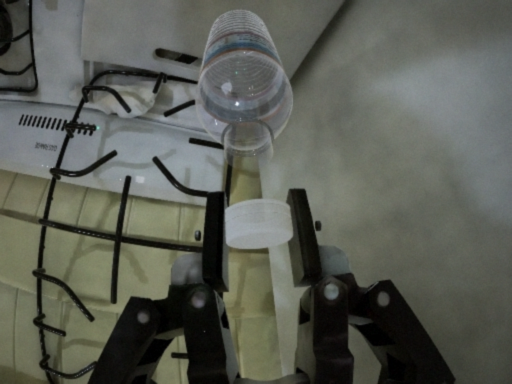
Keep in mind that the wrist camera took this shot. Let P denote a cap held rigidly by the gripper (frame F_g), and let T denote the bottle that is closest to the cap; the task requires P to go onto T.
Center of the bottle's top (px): [247, 140]
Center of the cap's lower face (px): [256, 213]
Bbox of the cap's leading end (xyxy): [222, 198, 290, 224]
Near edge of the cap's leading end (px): [255, 198]
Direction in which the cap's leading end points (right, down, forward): [-0.10, -0.89, 0.45]
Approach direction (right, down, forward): [-0.09, -0.84, 0.53]
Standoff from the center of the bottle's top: 43 mm
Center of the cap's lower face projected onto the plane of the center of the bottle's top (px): [249, 139]

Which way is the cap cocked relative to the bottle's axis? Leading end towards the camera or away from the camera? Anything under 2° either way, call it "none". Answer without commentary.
Towards

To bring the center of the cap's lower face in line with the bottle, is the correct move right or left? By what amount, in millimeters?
1 mm left
